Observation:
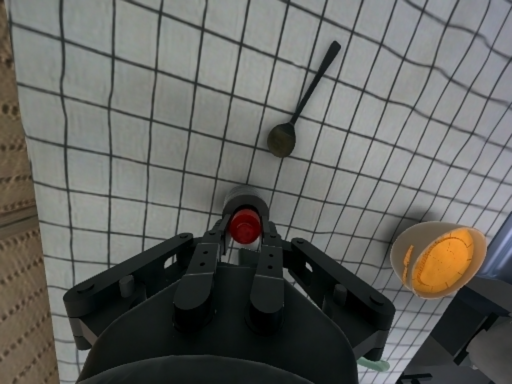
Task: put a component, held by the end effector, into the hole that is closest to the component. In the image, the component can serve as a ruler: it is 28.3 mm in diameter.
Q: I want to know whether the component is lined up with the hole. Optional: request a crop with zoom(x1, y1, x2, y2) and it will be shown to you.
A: zoom(200, 180, 300, 280)
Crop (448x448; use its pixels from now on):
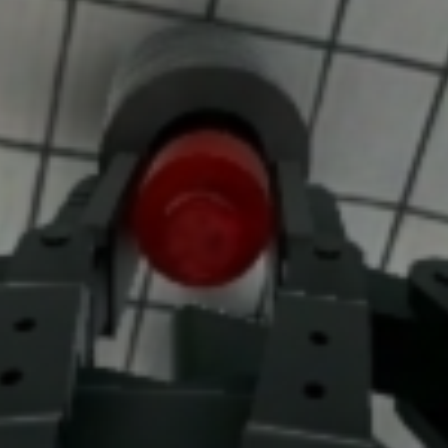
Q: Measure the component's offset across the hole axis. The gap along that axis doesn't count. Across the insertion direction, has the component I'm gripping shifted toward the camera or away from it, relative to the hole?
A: It has shifted away from the camera.
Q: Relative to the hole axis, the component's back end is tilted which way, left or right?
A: Left
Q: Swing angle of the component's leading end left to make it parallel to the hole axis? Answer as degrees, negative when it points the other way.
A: 6
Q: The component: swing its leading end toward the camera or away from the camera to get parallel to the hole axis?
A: Toward
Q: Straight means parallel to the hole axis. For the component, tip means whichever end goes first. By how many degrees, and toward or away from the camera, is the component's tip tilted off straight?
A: 11 degrees, away from the camera.
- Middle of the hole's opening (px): (207, 166)
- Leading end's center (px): (208, 191)
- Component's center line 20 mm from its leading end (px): (201, 220)
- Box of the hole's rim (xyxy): [145, 108, 267, 221]
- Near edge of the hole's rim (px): (197, 109)
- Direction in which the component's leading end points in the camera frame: [0.00, -0.09, 1.00]
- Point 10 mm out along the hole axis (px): (210, 185)
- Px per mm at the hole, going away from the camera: 3.8
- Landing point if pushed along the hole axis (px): (205, 176)
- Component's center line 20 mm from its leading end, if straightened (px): (215, 236)
